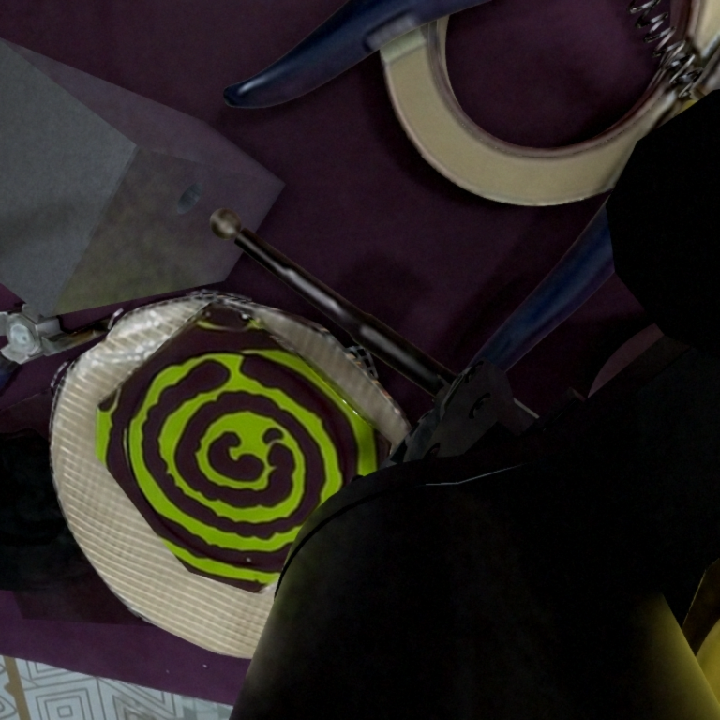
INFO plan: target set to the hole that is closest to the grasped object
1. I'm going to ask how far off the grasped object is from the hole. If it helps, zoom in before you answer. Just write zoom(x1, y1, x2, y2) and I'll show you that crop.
zoom(130, 160, 320, 350)
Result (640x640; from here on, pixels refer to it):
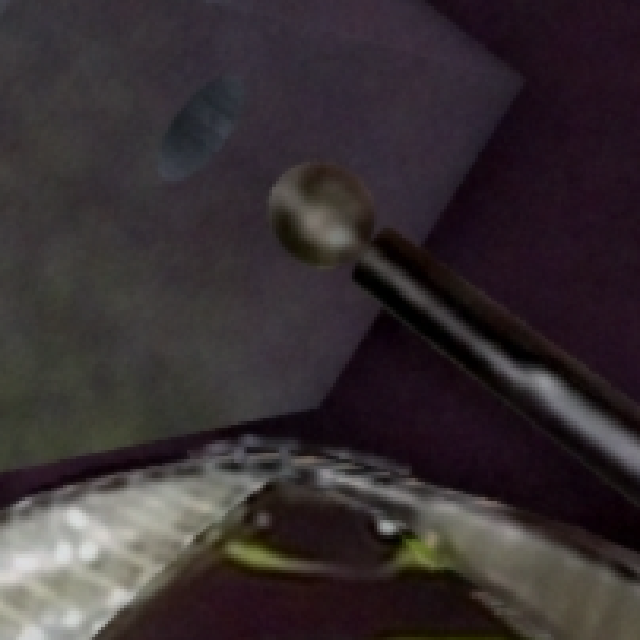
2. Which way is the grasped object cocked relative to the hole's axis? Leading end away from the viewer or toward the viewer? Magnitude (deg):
toward, 12°
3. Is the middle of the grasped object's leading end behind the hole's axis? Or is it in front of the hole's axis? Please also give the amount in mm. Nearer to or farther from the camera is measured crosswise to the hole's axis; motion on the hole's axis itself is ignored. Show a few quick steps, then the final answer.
Leading end at (277, 182), hole at (201, 129)
Gap along the axis ≈ 7.2 mm
Pushed straight in, it lands at (215, 134)
Its miss has a component of 13.9 px away from the viewer
Scale that way ≈ 4.8 px/mm
Offset = 13.9 / 4.8 = 2.9 mm
=> behind, 2.9 mm
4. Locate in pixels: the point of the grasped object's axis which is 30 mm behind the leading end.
(550, 381)
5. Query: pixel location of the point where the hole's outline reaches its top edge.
(239, 78)
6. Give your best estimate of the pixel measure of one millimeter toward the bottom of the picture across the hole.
11.2
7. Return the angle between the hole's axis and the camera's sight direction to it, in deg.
66°
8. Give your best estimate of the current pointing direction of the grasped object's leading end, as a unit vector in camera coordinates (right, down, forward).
[-0.80, -0.57, -0.19]
